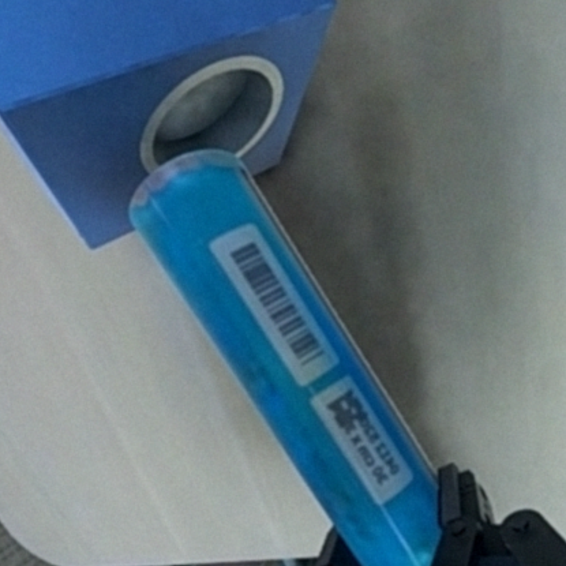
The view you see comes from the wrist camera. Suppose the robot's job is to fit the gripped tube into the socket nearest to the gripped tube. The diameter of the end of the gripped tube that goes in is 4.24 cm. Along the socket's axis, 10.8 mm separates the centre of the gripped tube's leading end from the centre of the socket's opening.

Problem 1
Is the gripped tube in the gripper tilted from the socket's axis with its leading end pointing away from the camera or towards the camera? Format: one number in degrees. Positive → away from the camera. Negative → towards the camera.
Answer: 5.2

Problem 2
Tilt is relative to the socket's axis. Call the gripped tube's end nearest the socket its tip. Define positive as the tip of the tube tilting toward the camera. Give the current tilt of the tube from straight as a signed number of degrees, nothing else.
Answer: -5.2

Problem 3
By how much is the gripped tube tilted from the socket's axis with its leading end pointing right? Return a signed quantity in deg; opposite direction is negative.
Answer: 1.4

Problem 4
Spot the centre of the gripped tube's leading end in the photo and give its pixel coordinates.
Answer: (188, 194)

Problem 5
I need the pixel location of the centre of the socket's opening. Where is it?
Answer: (215, 128)

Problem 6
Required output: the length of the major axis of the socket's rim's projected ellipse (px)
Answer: 140 px

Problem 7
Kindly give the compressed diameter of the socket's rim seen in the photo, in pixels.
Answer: 79 px

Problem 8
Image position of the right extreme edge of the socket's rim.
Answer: (272, 90)

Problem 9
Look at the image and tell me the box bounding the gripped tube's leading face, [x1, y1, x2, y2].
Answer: [126, 146, 242, 232]

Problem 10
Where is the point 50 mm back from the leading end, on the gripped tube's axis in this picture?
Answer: (272, 323)

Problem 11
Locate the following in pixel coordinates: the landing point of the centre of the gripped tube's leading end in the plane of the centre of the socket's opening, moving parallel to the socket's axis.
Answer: (167, 162)
